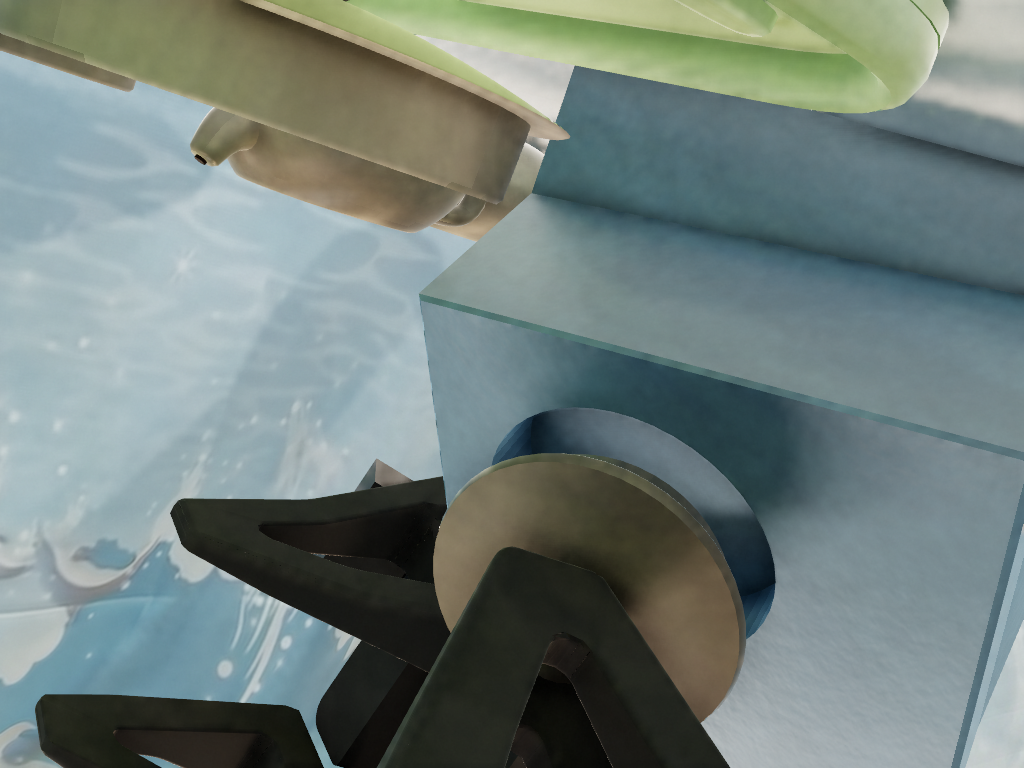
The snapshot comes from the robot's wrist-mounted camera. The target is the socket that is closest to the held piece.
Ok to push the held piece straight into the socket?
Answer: No. Swing the held piece's back end 12.7° further from the camera, pivoting on its leading end. Then guide it straight in.
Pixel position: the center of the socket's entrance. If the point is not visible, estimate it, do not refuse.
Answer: [624, 537]
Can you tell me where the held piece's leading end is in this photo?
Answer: [606, 568]
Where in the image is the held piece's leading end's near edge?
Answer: [667, 479]
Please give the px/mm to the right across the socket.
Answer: 7.0
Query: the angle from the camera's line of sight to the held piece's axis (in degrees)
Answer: 38.8
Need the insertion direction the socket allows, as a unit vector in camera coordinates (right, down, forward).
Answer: [0.50, -0.54, 0.68]
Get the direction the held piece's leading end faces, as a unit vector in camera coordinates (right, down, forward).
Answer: [0.42, -0.39, 0.82]
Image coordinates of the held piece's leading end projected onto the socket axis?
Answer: [603, 568]
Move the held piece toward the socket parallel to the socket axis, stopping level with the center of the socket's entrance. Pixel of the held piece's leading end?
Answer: [627, 537]
